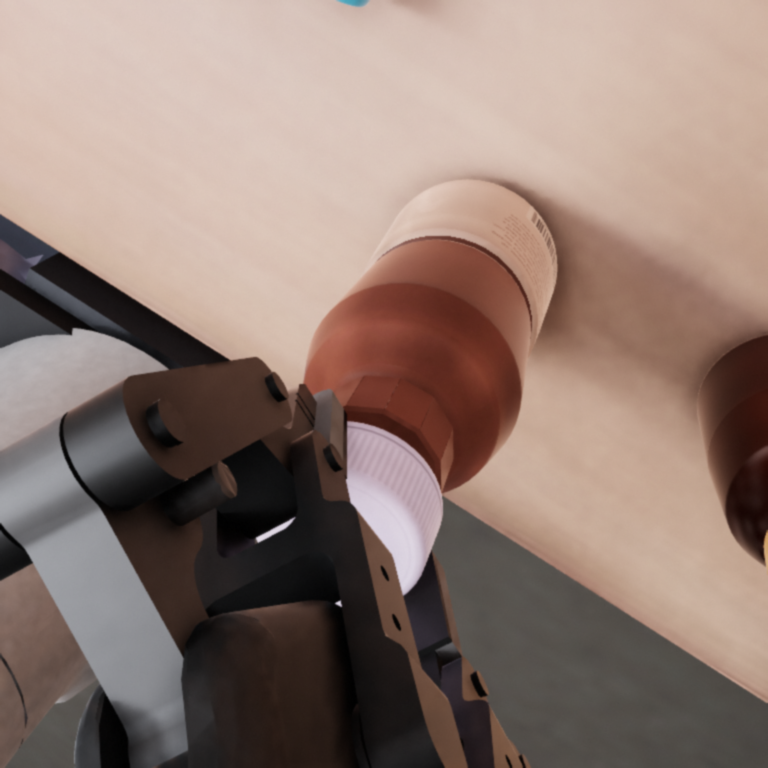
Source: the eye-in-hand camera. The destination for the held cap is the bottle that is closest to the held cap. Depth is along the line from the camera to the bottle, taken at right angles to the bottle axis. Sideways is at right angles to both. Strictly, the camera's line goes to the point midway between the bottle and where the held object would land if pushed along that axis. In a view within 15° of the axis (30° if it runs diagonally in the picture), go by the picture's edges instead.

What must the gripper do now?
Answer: Shift the held cap 6 mm to the near side. Then push it straight on.

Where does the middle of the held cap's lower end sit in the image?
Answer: (359,492)

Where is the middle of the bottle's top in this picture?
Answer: (369,470)

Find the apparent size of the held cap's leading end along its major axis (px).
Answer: 171 px

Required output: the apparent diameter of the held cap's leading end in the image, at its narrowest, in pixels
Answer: 131 px

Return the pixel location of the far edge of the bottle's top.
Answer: (344,520)

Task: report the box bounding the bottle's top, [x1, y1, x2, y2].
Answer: [300, 405, 441, 530]

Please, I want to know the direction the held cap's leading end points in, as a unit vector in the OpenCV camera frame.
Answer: [0.26, -0.48, 0.84]

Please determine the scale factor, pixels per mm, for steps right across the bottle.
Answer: 4.2

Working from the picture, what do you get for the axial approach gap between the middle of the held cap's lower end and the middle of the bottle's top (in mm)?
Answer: 2 mm

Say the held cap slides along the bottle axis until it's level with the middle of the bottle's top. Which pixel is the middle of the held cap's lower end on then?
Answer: (362,487)

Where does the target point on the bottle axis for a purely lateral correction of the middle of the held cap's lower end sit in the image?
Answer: (367,474)

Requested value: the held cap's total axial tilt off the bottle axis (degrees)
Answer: 1 degree
